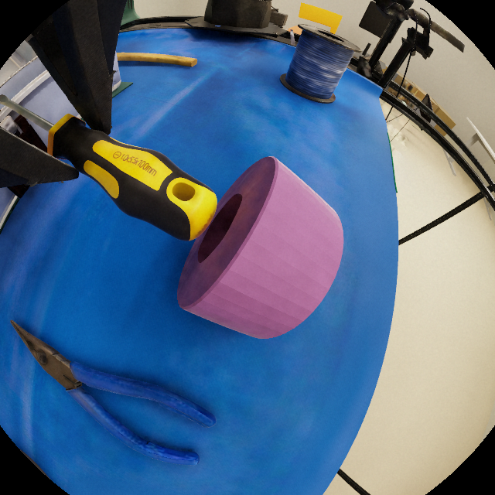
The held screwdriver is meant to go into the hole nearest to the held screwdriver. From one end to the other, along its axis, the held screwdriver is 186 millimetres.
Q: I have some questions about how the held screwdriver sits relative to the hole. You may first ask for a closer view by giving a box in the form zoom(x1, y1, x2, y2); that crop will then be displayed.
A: zoom(10, 60, 280, 330)
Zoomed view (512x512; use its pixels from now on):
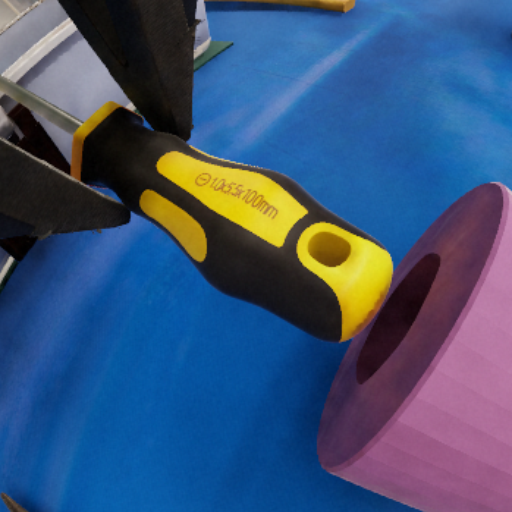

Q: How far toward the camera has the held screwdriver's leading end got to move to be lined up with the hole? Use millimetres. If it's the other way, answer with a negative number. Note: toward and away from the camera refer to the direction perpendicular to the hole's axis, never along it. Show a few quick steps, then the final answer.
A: Leading end at (379, 308), hole at (394, 315)
Gap along the axis ≈ 2.5 mm
Pushed straight in, it lands at (389, 315)
Its miss has a component of 4.1 px away from the camera
Scale that way ≈ 1.02 px/mm
Offset = 4.1 / 1.02 = 4.0 mm
Answer: 4.0

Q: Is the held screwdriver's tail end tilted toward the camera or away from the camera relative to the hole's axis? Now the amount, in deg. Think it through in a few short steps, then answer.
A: Leading end at (379, 308)
50 mm back along its center line: (193, 196)
If it were straight, that would be at (180, 187)
The difference has a component of 12.5 px away from the camera
At about 1.63 px/mm, that's 12.5 / 1.63 = 7.7 mm
Its tail end leans asin(7.7 / 50) = 9° that way, so its leading end points toward the camera
Answer: away, 9 deg
